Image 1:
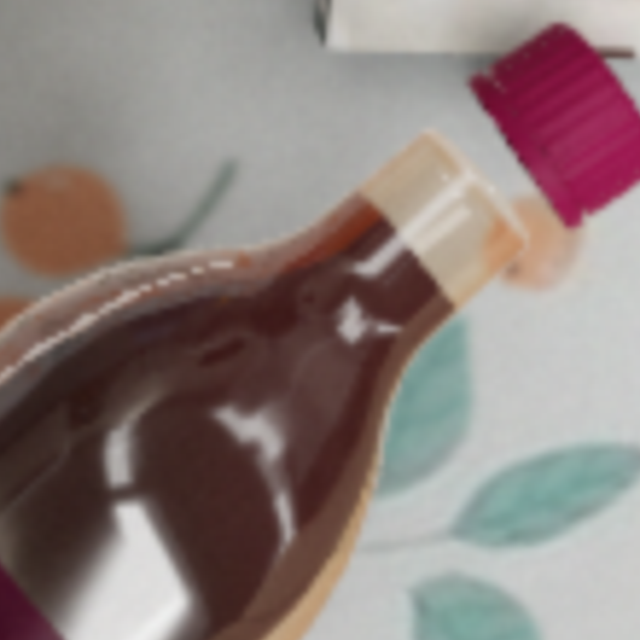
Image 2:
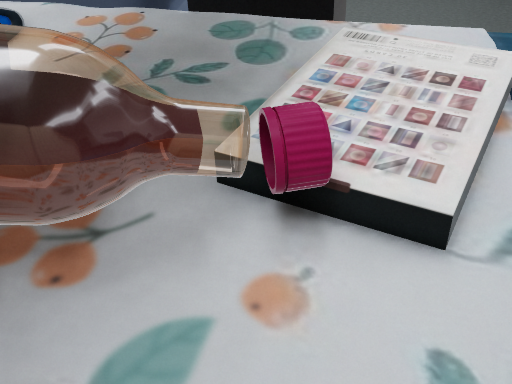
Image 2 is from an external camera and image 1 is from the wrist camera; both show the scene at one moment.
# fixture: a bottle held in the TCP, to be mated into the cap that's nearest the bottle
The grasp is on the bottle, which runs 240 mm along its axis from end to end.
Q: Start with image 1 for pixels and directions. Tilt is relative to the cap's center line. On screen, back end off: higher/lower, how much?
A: Lower, 7°
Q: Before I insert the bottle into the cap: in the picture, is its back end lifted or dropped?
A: Dropped
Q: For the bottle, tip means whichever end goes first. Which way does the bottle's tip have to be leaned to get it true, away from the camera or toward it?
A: Toward
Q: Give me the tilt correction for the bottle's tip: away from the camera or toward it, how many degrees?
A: Toward the camera, 13°
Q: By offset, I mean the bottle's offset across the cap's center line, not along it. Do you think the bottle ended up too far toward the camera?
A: Yes
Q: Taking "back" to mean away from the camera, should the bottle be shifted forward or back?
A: back
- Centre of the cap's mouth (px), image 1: (517, 155)
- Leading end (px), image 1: (476, 186)
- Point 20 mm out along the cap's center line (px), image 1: (421, 224)
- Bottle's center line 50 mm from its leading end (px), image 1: (239, 406)
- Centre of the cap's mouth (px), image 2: (267, 151)
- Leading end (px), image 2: (241, 141)
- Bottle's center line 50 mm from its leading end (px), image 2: (92, 131)
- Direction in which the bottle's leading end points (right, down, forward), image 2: [0.96, 0.04, 0.27]
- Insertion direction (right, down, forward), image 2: [0.98, -0.16, 0.12]
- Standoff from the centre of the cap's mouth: 8.6 mm
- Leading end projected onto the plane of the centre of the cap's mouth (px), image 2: (265, 137)
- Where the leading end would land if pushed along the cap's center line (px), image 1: (519, 156)
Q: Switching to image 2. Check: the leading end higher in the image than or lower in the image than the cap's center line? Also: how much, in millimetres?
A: Higher, 4.8 mm
